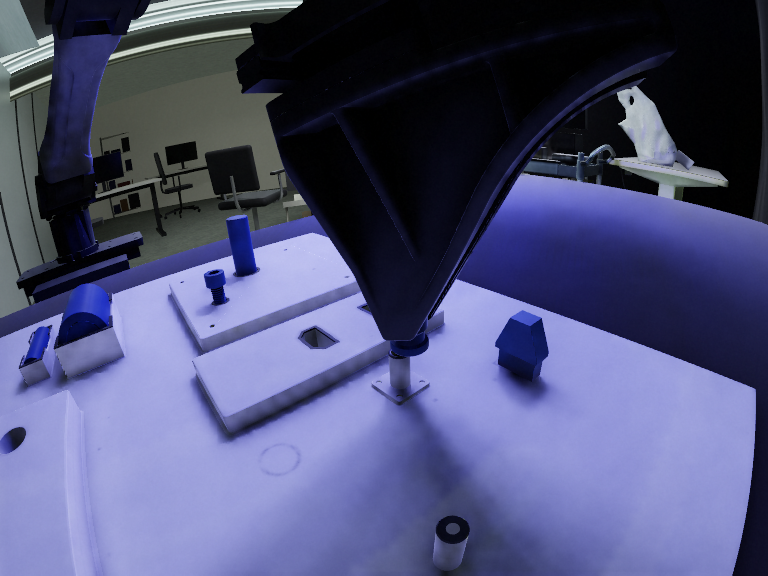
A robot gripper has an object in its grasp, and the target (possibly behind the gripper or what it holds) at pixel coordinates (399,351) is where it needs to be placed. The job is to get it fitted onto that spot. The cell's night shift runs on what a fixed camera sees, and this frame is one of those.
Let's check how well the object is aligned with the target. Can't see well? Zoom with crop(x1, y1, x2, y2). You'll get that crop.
crop(370, 300, 470, 400)
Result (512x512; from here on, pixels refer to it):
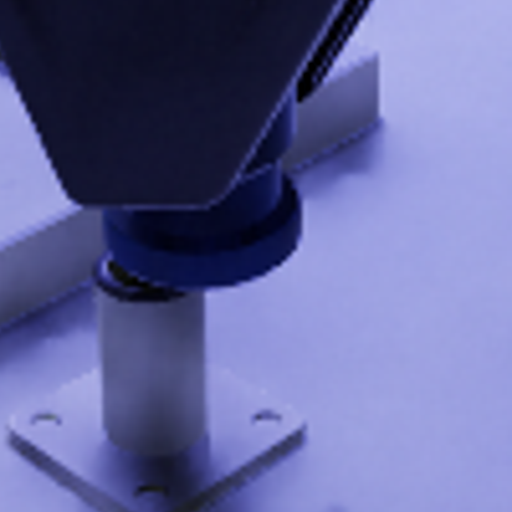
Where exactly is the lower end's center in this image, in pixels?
(203, 237)
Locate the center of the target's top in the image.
(148, 264)
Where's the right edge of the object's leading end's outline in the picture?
(302, 231)
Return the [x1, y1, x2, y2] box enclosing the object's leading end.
[104, 184, 302, 294]
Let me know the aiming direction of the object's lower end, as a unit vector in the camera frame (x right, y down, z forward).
[0.07, 0.91, 0.42]
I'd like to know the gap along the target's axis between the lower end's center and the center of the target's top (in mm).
2.2
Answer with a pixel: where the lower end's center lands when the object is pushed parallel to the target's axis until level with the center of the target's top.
(203, 261)
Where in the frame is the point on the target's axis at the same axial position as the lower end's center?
(147, 240)
